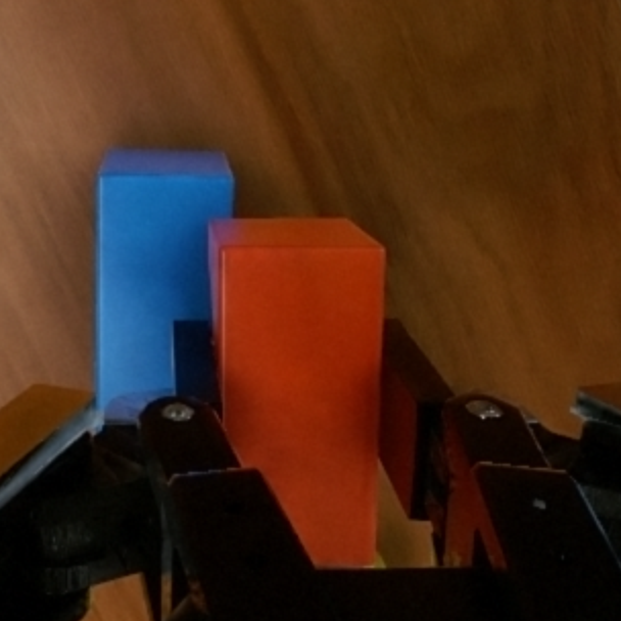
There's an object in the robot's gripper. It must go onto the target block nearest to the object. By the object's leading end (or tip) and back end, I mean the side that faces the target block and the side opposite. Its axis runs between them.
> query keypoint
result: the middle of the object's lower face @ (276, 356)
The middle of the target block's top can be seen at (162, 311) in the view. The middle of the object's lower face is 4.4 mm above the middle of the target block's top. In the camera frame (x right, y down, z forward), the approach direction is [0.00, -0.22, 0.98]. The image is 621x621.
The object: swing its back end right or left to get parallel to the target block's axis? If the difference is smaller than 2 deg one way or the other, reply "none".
none

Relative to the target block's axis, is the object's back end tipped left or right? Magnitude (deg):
Right, 1 deg

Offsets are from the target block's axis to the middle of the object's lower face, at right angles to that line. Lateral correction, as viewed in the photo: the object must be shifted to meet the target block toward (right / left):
Left

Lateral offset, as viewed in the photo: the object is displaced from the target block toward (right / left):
Right

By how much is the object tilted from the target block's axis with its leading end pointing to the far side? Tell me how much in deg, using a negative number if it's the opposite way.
+6

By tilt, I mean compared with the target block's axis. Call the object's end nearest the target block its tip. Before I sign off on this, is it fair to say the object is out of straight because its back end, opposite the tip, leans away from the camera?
No

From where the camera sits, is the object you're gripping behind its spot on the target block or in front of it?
Behind

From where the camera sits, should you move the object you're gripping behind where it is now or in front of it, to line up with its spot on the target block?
In front

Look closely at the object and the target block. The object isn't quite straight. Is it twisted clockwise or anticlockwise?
anticlockwise

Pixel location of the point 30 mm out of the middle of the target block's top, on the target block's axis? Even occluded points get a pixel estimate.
(160, 374)

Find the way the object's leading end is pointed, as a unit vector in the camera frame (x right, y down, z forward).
[-0.01, -0.12, 0.99]

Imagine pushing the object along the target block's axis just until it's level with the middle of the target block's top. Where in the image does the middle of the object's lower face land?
(273, 347)

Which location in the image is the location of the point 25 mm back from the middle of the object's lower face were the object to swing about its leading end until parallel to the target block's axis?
(293, 415)
